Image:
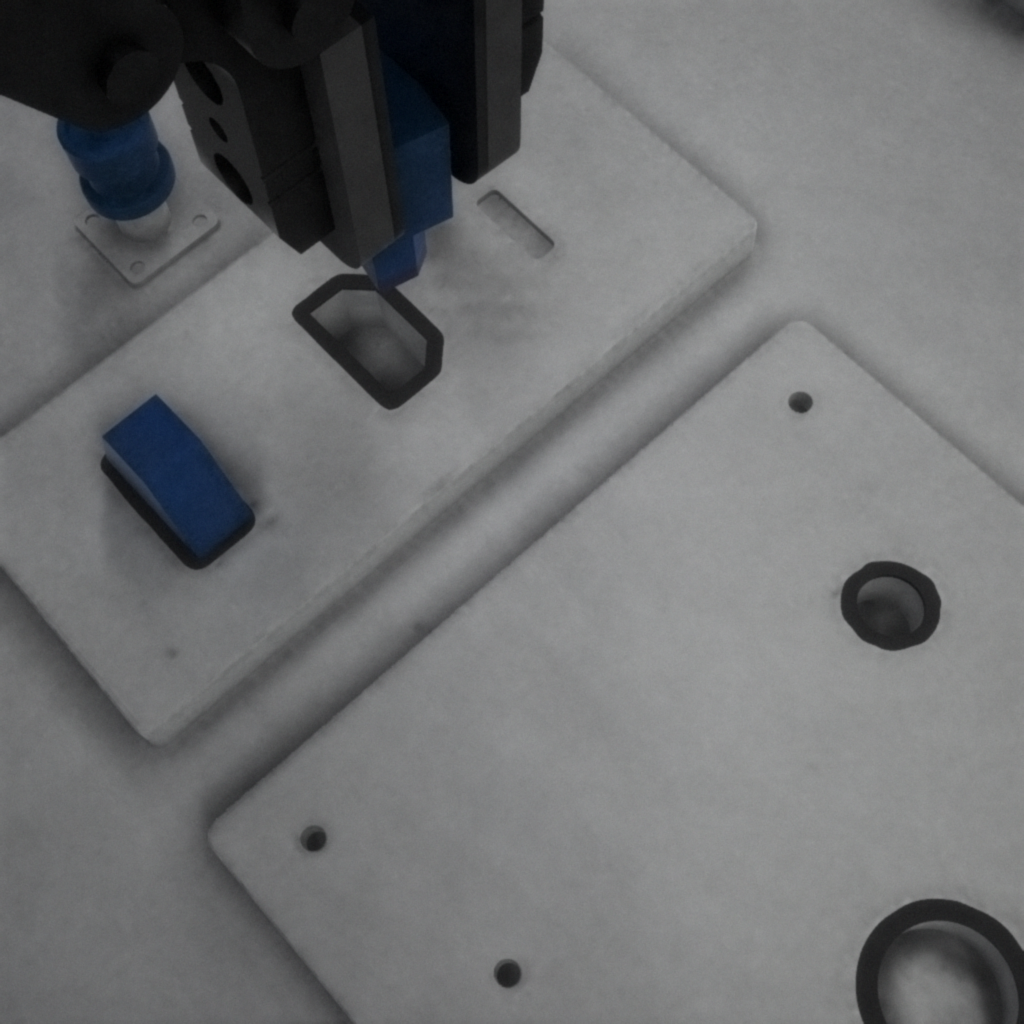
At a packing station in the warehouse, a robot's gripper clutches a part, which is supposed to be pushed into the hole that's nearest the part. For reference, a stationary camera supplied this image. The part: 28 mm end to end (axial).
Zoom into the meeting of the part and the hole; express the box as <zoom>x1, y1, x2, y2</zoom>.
<zoom>240, 130, 640, 530</zoom>
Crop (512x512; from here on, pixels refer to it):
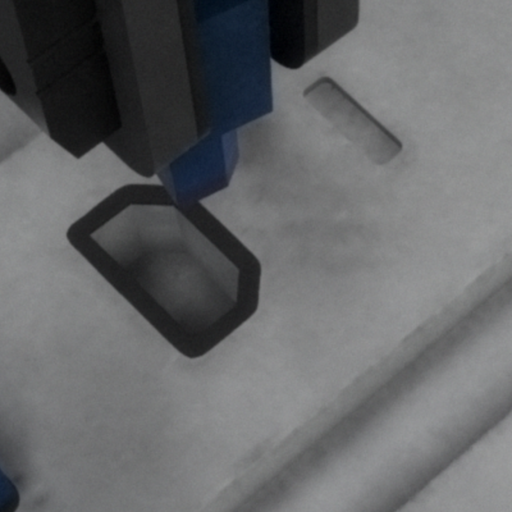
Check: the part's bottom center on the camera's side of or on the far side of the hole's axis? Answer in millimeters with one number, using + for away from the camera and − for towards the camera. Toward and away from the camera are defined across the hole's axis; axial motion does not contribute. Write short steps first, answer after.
Bottom at (174, 132), hole at (172, 259)
Gap along the axis ≈ 27.5 mm
Pushed straight in, it lands at (207, 267)
Its miss has a component of 15.6 px towards the camera
Scale that way ≈ 7.52 px/mm
Offset = 15.6 / 7.52 = 2.1 mm
Answer: -2.1
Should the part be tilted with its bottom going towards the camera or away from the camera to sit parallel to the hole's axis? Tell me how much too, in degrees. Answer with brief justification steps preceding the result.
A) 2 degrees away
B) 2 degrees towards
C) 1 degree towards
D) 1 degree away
Bottom at (174, 132)
10 mm back along its center line: (164, 69)
If it were straight, that would be at (160, 73)
The difference has a component of 3.3 px away from the camera
At about 8.51 px/mm, that's 3.3 / 8.51 = 0.4 mm
Its tail end leans asin(0.4 / 10) = 2° that way, so its bottom points towards the camera
Answer: A
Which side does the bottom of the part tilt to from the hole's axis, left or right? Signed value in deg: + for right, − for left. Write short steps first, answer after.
Bottom at (174, 132)
10 mm back along its center line: (164, 69)
If it were straight, that would be at (160, 73)
The difference has a component of 5.8 px right
At about 10.31 px/mm, that's 5.8 / 10.31 = 0.6 mm
Its tail end leans asin(0.6 / 10) = 3° that way, so its bottom points left
Answer: -3
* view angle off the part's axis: 37 degrees
